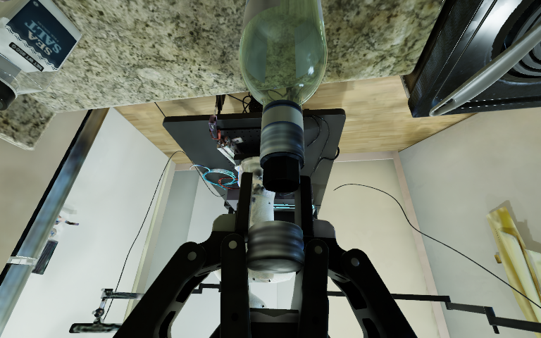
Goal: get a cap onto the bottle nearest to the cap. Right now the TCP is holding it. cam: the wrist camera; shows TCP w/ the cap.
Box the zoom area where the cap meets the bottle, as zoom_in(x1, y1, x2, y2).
zoom_in(220, 140, 390, 310)
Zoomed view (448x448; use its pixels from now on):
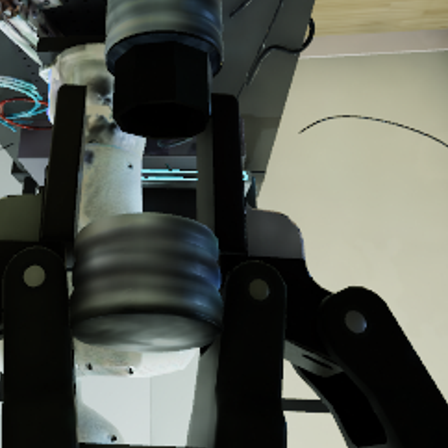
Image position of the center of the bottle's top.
(163, 121)
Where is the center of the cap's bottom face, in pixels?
(146, 241)
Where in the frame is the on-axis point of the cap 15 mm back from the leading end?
(145, 317)
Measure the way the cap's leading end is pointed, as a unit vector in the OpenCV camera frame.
[0.02, -0.80, 0.61]
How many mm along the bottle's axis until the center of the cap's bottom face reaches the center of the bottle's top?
28.7 mm
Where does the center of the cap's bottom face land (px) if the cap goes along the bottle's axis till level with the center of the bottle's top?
(148, 114)
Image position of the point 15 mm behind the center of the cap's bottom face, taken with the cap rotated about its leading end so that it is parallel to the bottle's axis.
(144, 320)
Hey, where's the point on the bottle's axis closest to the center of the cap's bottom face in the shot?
(162, 246)
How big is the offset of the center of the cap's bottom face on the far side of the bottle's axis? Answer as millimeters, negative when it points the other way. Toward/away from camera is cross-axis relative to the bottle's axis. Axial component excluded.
-4.1
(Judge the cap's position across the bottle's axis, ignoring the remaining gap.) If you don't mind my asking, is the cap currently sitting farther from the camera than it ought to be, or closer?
closer
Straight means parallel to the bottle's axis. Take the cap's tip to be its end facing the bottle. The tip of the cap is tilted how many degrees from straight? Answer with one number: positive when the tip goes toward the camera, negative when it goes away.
-9°
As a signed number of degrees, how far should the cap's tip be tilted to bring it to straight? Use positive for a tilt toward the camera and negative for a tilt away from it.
+9°
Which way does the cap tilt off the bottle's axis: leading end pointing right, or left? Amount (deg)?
left, 1°
